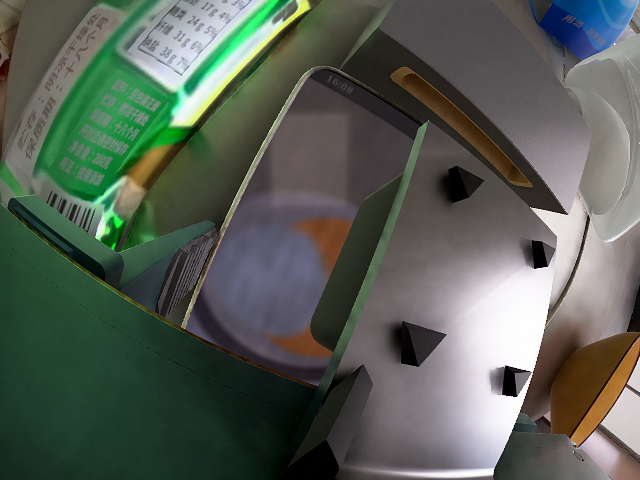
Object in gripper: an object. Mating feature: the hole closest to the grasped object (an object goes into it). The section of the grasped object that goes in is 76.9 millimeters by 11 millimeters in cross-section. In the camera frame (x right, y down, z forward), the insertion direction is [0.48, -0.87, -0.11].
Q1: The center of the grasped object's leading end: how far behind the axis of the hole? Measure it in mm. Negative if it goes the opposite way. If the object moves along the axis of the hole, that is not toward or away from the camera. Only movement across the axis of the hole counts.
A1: -14.3

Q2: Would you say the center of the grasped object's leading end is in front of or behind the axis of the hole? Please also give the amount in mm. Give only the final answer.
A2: In front, 14.3 mm

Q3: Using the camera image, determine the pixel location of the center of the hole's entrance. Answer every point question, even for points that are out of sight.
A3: (472,133)

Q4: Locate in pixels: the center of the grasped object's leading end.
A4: (399,108)

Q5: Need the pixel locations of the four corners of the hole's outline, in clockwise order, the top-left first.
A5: (395,81), (412,71), (530,183), (509,181)

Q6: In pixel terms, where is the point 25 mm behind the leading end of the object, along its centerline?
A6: (368,161)

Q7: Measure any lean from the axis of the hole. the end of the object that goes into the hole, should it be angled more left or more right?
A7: left

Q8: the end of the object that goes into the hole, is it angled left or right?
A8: right

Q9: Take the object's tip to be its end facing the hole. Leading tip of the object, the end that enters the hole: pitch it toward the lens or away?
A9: Away

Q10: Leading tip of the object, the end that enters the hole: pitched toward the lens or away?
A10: Toward the lens

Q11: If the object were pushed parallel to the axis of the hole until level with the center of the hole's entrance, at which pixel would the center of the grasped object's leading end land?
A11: (411,85)

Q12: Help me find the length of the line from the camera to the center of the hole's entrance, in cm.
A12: 13.8 cm

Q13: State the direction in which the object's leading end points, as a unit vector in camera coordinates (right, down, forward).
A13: [0.49, -0.84, -0.22]

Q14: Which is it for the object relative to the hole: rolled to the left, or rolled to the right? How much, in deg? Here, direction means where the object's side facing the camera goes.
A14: Left, 6°
